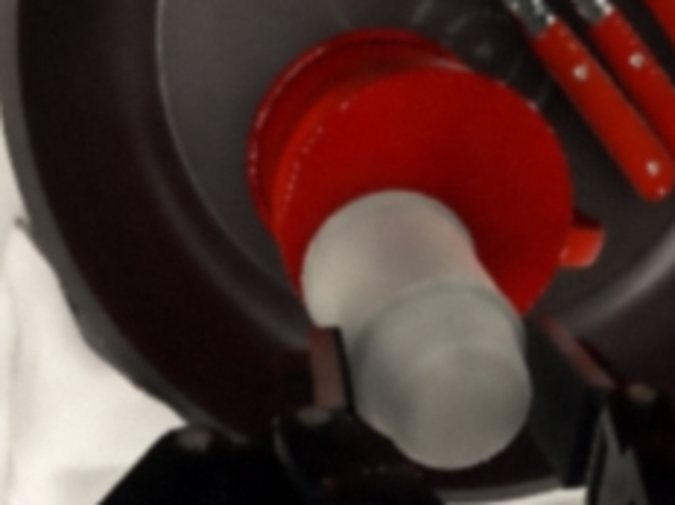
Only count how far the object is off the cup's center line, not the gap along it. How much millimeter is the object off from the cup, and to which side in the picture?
11 mm to the left
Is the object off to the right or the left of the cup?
It's off to the left.
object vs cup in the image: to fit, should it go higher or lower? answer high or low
high
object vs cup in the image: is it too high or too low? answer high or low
low
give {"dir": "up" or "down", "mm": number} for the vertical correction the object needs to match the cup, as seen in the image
{"dir": "up", "mm": 14}
